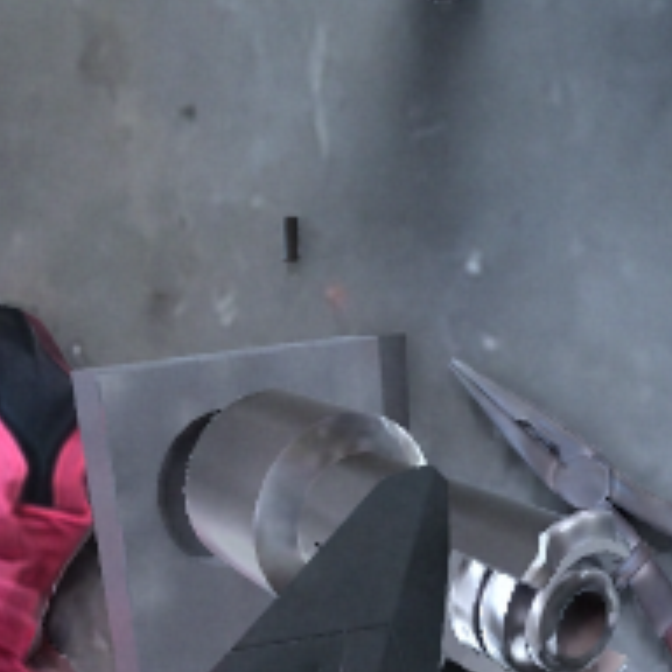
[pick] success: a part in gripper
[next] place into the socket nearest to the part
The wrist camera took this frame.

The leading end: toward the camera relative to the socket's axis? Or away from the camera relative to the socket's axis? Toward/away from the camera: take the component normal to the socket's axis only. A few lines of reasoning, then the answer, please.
Leading end at (269, 480), socket at (231, 487)
Gap along the axis ≈ 37.4 mm
Pushed straight in, it lands at (192, 461)
Its miss has a component of 44.6 px toward the camera
Scale that way ≈ 3.57 px/mm
Offset = 44.6 / 3.57 = 12.5 mm
Answer: toward

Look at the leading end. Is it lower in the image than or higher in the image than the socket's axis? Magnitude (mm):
higher, 3.8 mm

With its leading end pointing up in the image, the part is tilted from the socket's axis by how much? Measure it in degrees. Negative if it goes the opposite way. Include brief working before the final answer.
Leading end at (269, 480)
50 mm back along its center line: (411, 545)
If it were straight, that would be at (422, 516)
The difference has a component of 30.4 px down in the image
At about 5.98 px/mm, that's 30.4 / 5.98 = 5.1 mm
Its back end leans asin(5.1 / 50) = 6° that way, so its leading end points up in the image
Answer: 6
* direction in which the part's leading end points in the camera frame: [-0.54, -0.23, 0.81]
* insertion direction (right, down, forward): [-0.58, -0.13, 0.81]
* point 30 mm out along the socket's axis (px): (294, 504)
